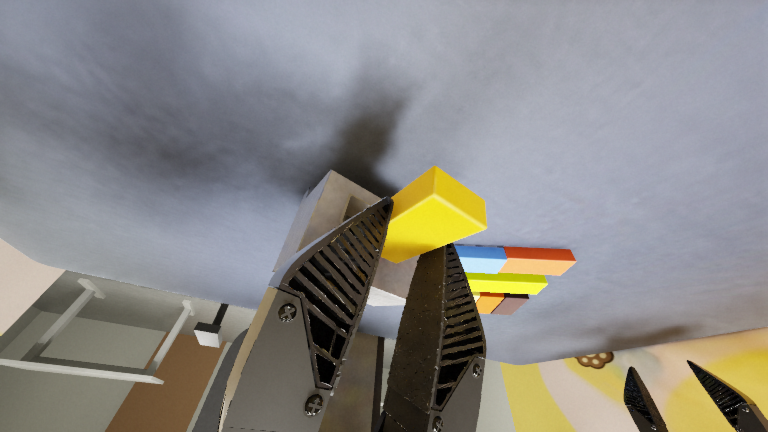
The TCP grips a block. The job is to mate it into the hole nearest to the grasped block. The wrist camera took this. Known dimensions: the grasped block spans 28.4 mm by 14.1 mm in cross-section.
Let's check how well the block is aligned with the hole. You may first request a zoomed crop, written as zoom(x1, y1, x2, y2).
zoom(240, 110, 480, 350)
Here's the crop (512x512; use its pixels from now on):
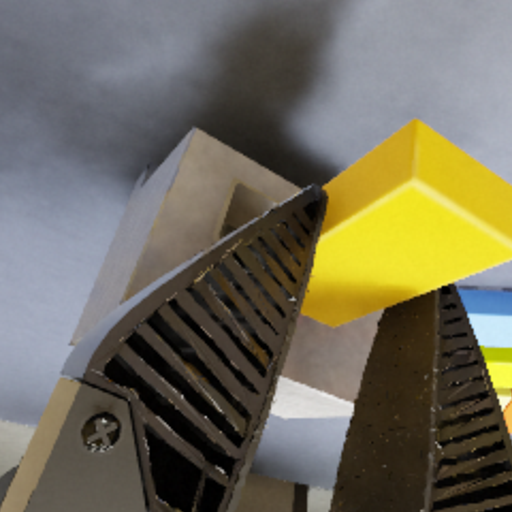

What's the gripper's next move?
Tilt the block's tail end 4° toward the bottom of the picture, pivoting on its leading end. Move the block 13.9 mm toward the top of the picture and 12.0 mm further from the camera. Then push it straight in.

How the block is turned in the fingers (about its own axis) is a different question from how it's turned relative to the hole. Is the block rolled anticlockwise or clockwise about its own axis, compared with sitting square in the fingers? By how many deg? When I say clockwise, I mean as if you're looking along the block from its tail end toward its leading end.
1° anticlockwise

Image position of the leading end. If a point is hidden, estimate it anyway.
[293, 284]

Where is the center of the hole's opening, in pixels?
[277, 235]

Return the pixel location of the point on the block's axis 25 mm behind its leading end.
[355, 250]

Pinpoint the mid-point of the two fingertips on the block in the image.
[369, 224]

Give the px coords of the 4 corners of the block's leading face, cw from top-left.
[252, 237], [340, 281], [333, 329], [238, 287]

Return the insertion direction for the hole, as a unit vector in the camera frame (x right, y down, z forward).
[-0.57, 0.31, 0.76]

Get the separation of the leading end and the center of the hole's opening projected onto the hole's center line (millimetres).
13.2

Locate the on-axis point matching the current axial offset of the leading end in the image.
[302, 220]

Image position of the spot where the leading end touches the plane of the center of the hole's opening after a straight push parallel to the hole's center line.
[267, 294]
